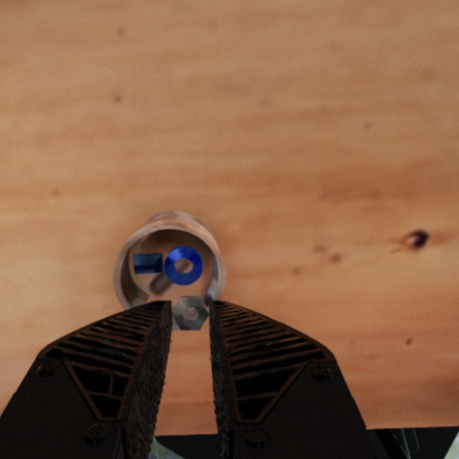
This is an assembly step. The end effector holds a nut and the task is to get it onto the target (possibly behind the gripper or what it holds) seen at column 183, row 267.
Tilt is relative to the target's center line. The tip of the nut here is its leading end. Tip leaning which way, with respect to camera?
Away from the camera.
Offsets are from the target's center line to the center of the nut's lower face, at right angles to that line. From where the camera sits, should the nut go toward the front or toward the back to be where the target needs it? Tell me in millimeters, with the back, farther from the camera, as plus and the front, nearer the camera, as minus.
-8 mm
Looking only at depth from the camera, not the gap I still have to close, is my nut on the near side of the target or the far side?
It's on the far side.
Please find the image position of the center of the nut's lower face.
(190, 311)
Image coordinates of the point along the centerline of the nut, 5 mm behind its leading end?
(190, 314)
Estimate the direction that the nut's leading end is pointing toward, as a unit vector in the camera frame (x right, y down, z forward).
[0.05, -0.20, 0.98]
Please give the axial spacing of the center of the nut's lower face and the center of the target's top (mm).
25
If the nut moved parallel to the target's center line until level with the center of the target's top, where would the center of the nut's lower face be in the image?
(193, 286)
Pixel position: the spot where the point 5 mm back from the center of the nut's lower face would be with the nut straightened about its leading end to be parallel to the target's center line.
(190, 317)
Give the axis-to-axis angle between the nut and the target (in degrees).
12
